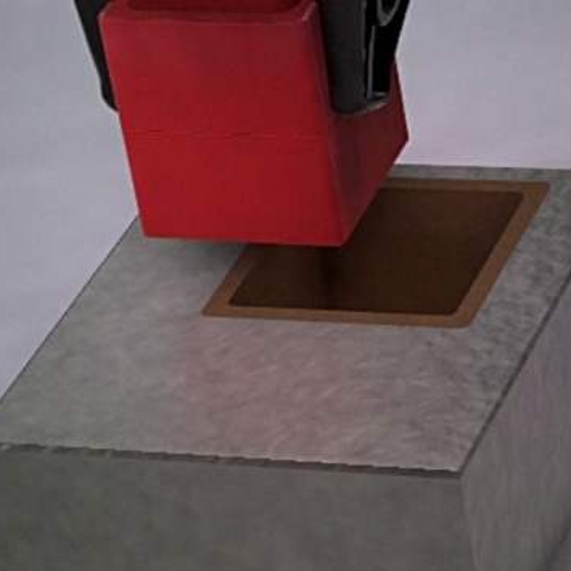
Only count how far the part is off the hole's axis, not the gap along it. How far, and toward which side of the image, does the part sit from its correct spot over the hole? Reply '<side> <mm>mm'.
left 13mm
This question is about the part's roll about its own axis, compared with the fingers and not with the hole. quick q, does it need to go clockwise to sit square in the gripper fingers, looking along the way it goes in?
no
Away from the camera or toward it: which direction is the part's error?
Away from the camera.
